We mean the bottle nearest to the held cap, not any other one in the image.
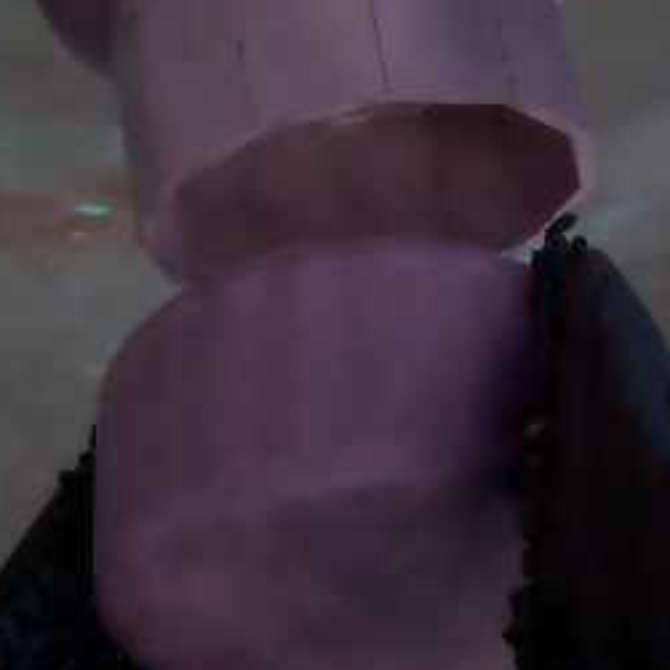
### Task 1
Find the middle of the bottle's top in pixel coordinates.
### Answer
(369, 213)
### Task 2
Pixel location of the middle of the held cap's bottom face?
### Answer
(360, 388)
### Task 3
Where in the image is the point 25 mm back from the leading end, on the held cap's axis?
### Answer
(380, 610)
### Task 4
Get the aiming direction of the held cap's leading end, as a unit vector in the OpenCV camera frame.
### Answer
[-0.07, -0.84, 0.54]
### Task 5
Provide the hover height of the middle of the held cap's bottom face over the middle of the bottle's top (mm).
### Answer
16.9 mm
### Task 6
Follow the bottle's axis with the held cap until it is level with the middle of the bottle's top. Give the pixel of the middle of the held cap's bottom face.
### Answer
(333, 241)
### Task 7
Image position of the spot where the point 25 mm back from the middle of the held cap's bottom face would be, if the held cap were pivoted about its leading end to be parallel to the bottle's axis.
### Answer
(402, 626)
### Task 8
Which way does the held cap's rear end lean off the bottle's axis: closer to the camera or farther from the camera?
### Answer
Closer
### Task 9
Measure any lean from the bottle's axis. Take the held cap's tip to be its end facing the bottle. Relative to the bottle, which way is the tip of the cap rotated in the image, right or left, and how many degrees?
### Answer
Right, 4 degrees
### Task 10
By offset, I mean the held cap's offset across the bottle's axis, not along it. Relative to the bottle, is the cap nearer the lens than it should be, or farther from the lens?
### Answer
Farther
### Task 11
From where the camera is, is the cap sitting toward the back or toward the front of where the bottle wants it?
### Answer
back
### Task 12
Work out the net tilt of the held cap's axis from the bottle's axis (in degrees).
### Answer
15 degrees
